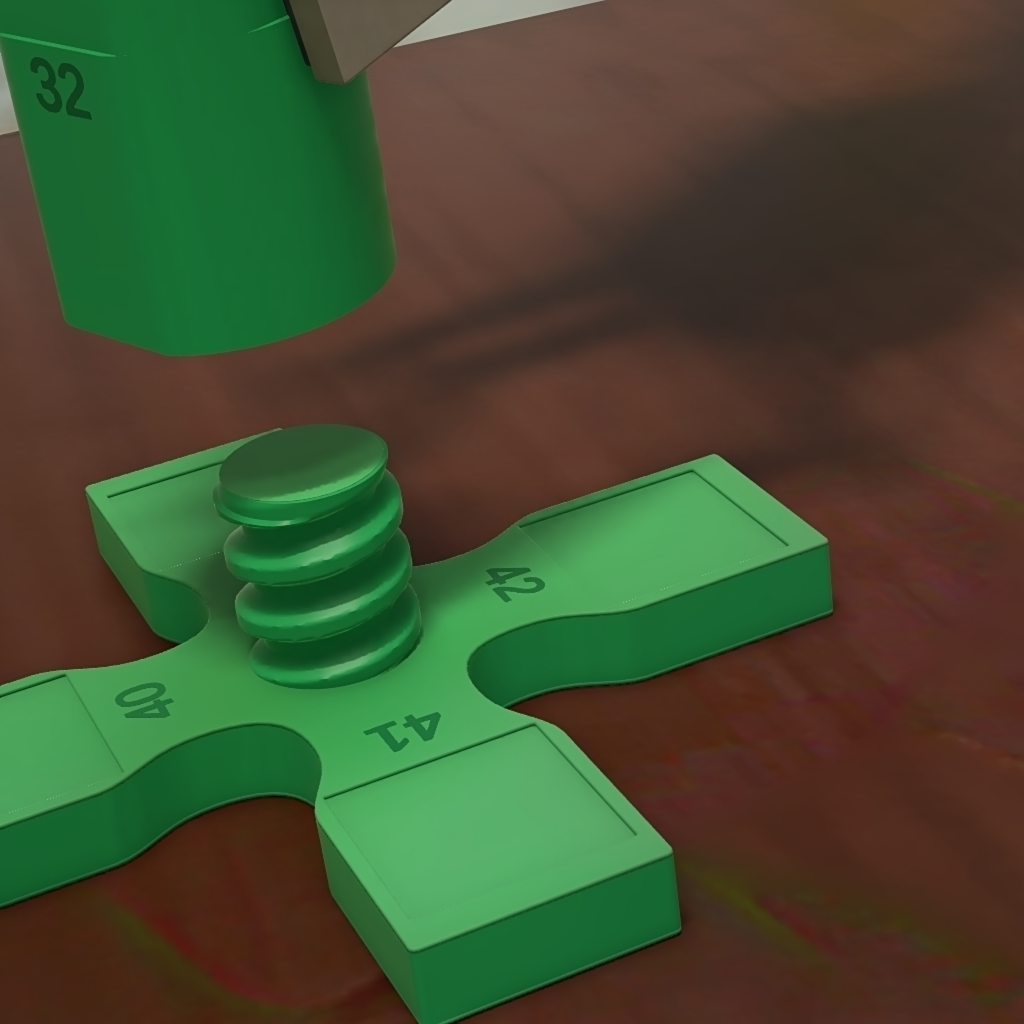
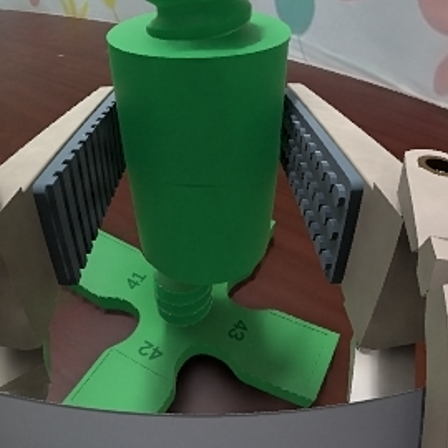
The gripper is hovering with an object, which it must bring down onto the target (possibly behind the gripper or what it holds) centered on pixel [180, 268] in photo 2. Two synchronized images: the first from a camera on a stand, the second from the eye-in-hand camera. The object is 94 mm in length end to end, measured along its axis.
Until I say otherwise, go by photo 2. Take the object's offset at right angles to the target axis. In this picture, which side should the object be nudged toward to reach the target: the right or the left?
It should be nudged toward the left.
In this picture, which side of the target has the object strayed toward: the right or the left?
It has strayed toward the right.
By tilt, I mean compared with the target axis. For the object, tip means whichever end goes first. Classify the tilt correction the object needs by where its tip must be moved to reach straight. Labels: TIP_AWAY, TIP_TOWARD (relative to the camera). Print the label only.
TIP_AWAY
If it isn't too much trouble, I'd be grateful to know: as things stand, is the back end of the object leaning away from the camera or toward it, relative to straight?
Away
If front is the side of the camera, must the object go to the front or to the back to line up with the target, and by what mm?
To the back, 2.7 mm.
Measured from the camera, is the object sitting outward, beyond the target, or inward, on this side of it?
Inward
